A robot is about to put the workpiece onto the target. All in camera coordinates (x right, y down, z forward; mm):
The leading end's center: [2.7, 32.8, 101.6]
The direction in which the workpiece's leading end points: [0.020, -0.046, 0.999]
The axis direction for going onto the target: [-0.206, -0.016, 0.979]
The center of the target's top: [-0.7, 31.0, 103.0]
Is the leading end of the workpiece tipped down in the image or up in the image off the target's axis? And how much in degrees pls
Up, 2 degrees

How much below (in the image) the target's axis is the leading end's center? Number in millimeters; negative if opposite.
1.8

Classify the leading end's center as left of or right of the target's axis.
Right

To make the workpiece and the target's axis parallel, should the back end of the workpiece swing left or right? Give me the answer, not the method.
Right
